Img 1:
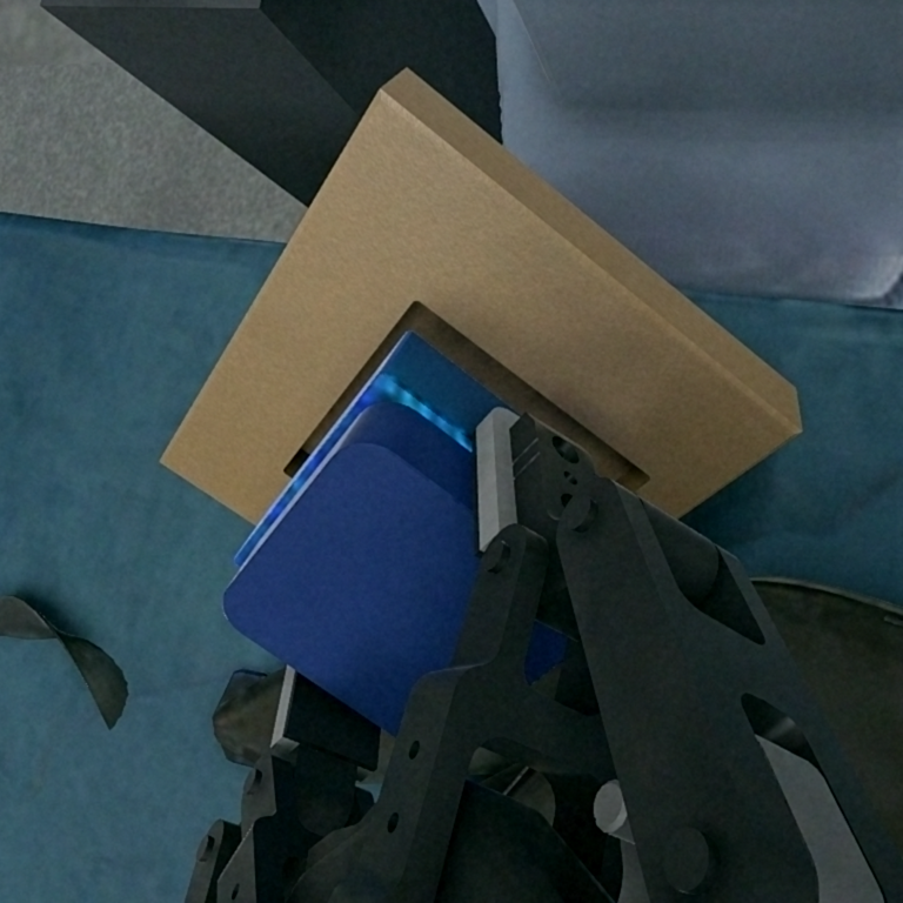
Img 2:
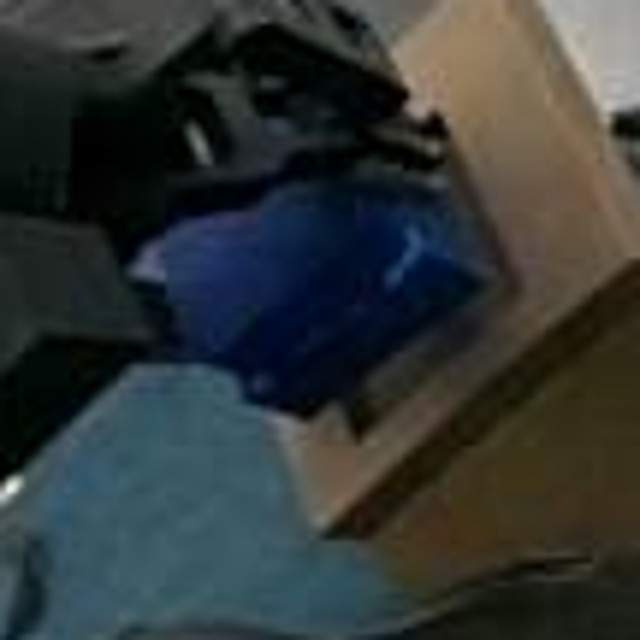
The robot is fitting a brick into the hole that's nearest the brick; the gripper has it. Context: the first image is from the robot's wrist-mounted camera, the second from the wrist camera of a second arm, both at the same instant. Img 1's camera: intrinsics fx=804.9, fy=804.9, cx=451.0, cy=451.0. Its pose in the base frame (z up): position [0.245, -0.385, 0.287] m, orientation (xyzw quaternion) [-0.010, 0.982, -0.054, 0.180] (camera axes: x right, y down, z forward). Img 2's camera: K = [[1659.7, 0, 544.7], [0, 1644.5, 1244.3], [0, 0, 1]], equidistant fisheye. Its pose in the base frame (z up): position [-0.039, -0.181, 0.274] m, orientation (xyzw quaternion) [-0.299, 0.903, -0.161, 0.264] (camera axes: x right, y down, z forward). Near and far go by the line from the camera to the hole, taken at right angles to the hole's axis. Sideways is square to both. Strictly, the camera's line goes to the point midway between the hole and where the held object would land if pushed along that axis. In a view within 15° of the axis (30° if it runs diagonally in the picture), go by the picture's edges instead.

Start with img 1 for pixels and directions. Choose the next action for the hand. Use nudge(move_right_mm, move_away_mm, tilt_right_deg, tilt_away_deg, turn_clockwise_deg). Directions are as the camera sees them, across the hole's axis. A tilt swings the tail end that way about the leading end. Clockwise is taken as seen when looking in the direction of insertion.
nudge(0.1, 0.1, 0, 9, 0)
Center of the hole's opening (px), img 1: (453, 474)
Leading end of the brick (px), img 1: (441, 503)
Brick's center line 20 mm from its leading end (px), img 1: (423, 552)
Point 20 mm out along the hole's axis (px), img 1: (432, 527)
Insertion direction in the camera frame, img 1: [0.25, -0.59, 0.77]
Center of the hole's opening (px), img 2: (395, 275)
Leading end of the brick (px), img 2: (362, 266)
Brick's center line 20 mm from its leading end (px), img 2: (307, 243)
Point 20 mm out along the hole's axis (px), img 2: (336, 261)
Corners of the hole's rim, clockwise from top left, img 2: (437, 104), (525, 293), (355, 447), (283, 262)
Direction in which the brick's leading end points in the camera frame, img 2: [0.59, -0.14, 0.80]
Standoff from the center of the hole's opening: 11.4 mm
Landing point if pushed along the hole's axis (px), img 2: (395, 274)
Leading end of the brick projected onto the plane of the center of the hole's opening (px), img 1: (453, 474)
